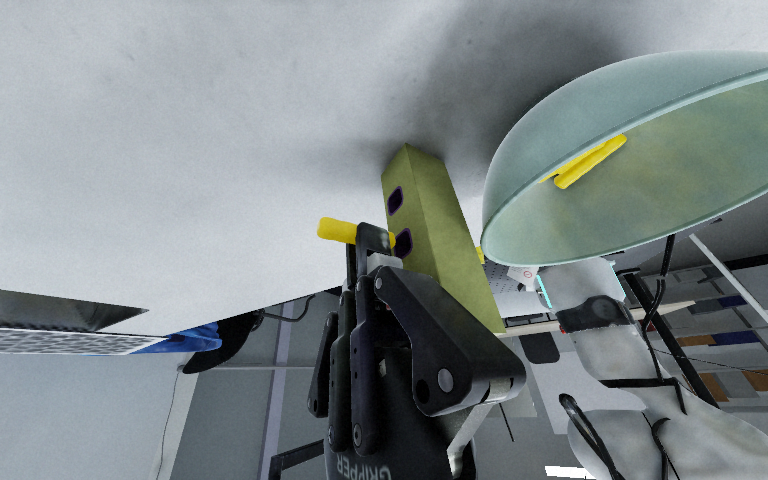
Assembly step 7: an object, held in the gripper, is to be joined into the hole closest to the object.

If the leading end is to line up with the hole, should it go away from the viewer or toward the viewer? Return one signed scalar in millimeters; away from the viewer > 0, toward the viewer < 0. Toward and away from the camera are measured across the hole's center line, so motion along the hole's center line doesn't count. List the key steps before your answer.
Leading end at (392,242), hole at (402,244)
Gap along the axis ≈ 6.9 mm
Pushed straight in, it lands at (400,244)
Its miss has a component of 2.2 px away from the viewer
Scale that way ≈ 0.79 px/mm
Offset = 2.2 / 0.79 = 2.8 mm
Final answer: -2.8

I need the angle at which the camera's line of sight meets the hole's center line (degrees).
56

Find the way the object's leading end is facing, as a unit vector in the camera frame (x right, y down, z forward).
[0.85, 0.19, 0.50]
